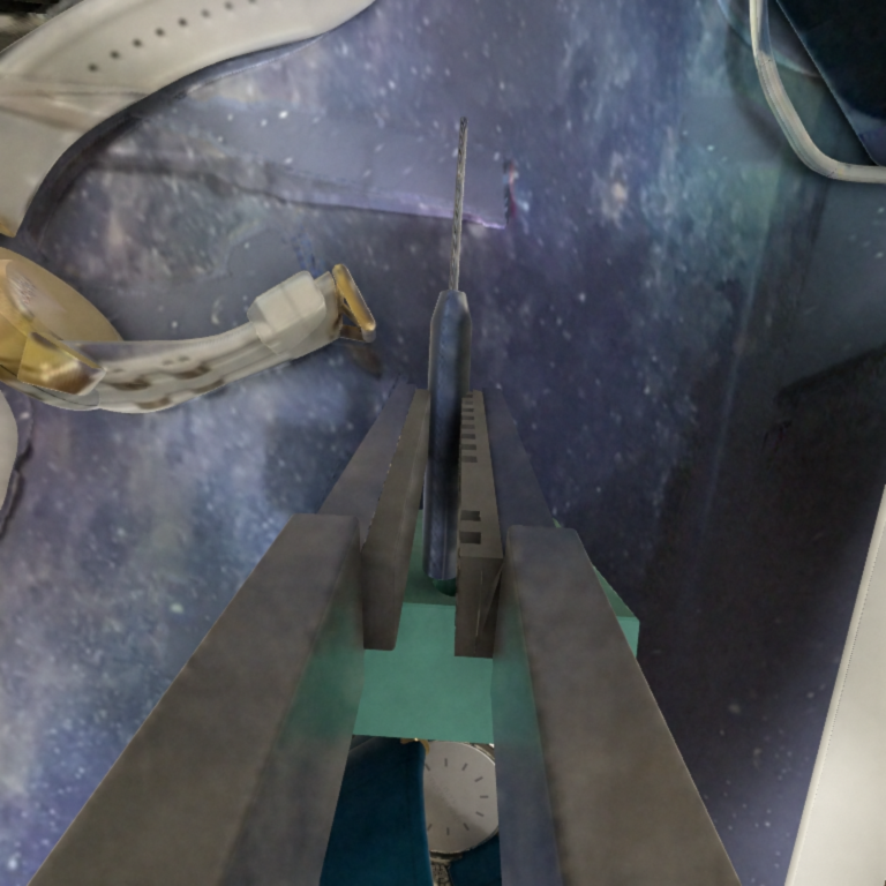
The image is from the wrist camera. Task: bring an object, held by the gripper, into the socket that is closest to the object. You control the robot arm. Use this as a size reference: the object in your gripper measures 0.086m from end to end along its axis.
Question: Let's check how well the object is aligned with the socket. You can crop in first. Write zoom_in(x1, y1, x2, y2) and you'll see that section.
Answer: zoom_in(300, 290, 620, 610)
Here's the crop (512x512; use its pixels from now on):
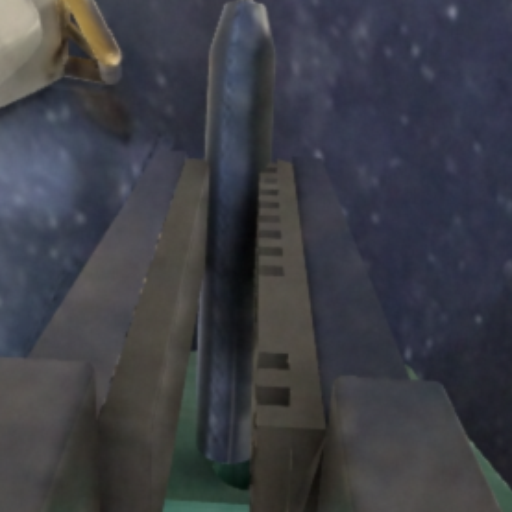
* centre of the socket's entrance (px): x=249, y=469
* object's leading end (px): x=227, y=448
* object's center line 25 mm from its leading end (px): x=236, y=251
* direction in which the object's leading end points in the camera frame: [-0.04, 0.99, 0.11]
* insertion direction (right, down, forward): [-0.06, 0.99, 0.10]
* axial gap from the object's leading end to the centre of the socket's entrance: 2 mm
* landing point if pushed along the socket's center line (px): x=226, y=467
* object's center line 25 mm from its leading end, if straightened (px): x=239, y=251

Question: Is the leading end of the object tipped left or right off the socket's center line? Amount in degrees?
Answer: 0.8 degrees right

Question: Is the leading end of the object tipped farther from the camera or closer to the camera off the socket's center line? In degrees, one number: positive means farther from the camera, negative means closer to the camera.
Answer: 0.7

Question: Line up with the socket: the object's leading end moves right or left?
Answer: right

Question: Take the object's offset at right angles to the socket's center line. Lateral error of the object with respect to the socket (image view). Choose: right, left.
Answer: Left
